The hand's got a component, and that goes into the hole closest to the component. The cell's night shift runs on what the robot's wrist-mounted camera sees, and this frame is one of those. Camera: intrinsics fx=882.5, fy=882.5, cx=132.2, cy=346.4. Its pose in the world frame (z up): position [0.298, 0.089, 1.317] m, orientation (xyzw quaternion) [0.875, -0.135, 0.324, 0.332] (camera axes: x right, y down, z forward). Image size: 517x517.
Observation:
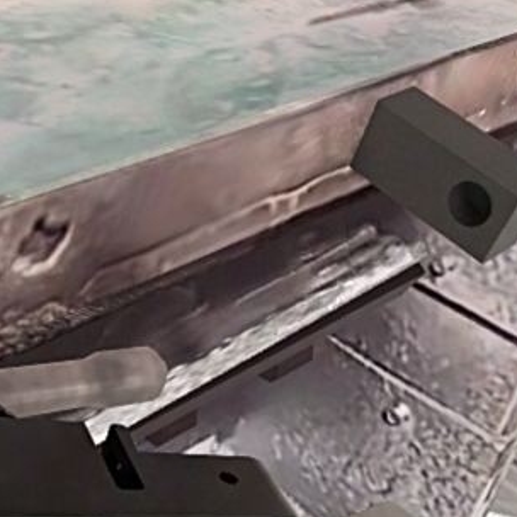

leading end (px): (154, 372)
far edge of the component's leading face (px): (140, 379)
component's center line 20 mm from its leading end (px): (97, 380)
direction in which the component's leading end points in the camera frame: [0.76, -0.08, 0.65]
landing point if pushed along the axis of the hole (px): (469, 203)
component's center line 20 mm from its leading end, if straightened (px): (97, 403)
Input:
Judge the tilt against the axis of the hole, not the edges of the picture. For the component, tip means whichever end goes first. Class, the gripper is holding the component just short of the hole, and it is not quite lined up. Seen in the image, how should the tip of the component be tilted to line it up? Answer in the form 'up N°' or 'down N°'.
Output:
up 15°
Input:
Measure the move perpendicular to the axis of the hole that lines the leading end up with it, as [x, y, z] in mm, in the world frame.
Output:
[0.0, -0.3, 0.0]
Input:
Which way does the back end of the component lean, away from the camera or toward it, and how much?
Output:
Toward the camera, 10 degrees.
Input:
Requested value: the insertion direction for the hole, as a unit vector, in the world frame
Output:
[1.00, -0.09, 0.00]
